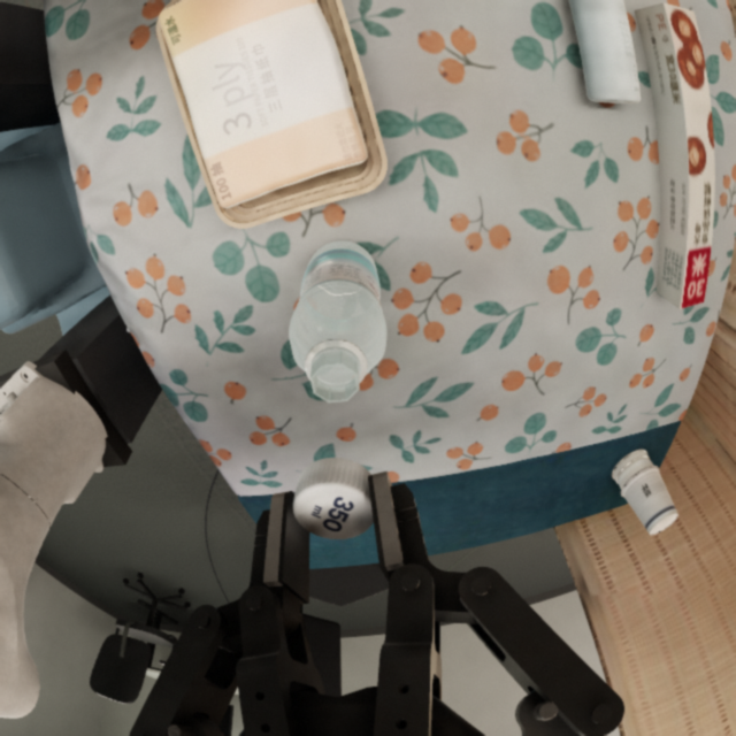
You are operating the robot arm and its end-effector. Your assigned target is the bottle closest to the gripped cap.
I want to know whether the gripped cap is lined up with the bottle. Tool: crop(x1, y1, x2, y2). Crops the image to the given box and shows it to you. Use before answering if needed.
crop(210, 320, 490, 600)
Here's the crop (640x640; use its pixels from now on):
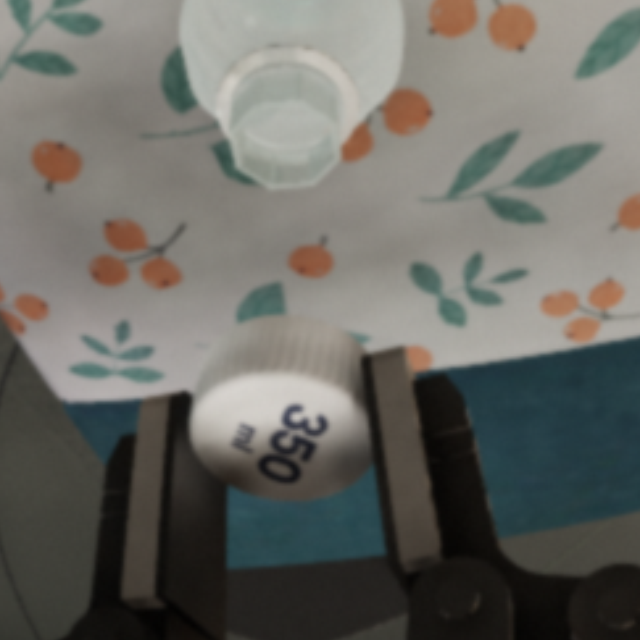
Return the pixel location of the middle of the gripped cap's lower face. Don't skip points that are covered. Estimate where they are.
x=289, y=382
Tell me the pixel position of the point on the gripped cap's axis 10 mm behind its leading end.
x=284, y=425
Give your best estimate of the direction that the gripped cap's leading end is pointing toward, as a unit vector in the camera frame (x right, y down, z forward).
[0.01, -0.41, 0.91]
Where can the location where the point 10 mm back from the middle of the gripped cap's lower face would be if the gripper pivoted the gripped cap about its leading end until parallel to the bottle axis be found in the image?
x=288, y=431
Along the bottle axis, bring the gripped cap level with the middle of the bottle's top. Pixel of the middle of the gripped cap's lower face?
x=295, y=172
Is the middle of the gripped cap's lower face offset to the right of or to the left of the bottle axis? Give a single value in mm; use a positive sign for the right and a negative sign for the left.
2
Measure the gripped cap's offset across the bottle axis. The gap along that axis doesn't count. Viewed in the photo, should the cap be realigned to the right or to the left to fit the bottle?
Left
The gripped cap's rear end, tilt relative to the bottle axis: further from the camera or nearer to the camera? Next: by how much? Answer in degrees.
Nearer, 10°
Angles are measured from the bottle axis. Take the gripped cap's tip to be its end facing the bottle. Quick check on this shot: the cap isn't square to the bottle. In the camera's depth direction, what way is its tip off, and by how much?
Away from the camera, 10°
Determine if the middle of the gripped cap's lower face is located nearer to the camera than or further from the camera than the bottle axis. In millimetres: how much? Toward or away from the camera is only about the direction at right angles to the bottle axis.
Further, 7 mm
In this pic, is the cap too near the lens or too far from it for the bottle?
Too far
